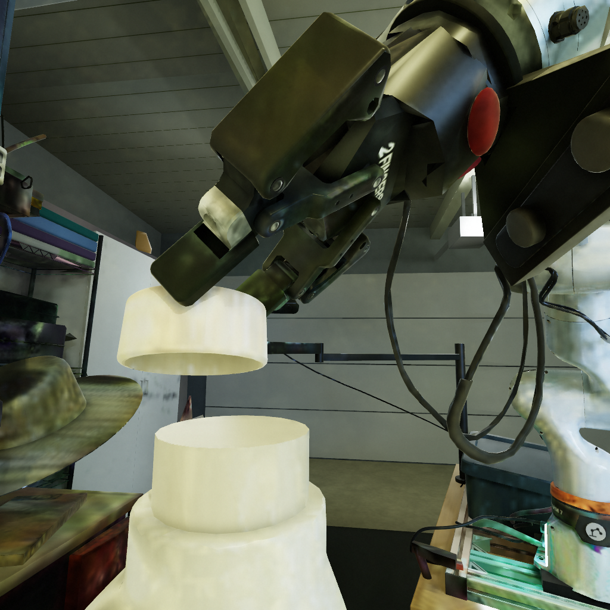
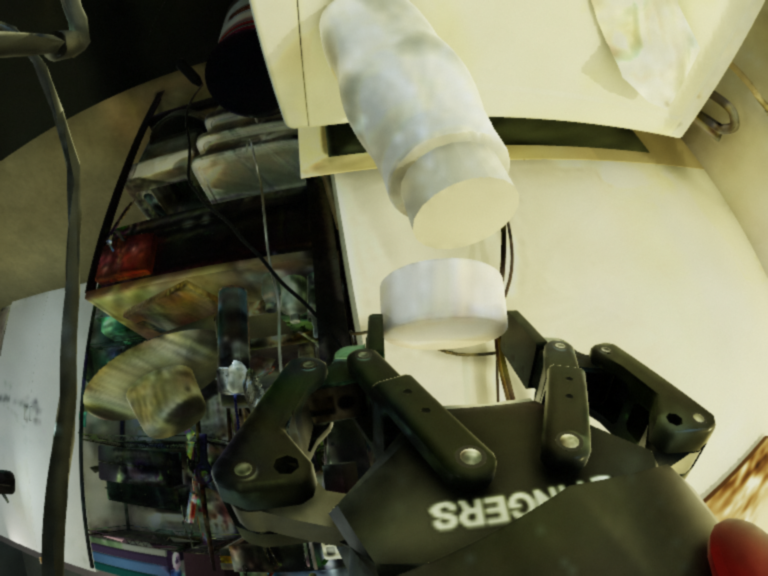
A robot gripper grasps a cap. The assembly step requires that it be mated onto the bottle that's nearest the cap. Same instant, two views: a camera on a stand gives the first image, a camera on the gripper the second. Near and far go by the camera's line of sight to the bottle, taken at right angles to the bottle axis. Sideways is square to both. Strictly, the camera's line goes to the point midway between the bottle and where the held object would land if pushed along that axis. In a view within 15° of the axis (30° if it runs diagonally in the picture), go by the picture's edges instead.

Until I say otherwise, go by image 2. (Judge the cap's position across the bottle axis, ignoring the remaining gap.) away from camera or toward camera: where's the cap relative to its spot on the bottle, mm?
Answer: away from camera, 16.0 mm
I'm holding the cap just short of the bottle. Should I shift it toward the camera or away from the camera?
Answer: I should shift it toward the camera.
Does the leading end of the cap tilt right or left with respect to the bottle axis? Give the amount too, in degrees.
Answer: right, 12°
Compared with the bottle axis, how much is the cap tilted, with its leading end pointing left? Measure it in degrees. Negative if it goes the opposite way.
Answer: -12
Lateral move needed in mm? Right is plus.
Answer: 24.1 mm
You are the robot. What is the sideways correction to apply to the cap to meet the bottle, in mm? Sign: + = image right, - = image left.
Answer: +24.1 mm
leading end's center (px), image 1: (195,365)
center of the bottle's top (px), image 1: (234,428)
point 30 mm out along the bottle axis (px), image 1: (237,347)
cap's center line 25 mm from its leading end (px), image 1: (199,310)
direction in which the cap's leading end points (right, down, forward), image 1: [0.03, 0.95, -0.32]
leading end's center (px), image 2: (441,285)
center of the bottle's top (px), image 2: (467,217)
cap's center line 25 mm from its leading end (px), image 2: (444,333)
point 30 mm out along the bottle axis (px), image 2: (489,269)
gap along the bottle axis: 22.0 mm
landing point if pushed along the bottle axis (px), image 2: (429,248)
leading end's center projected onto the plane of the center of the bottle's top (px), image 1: (193,418)
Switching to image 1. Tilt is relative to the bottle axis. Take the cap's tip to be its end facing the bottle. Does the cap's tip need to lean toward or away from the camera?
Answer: It needs to lean away from the camera.
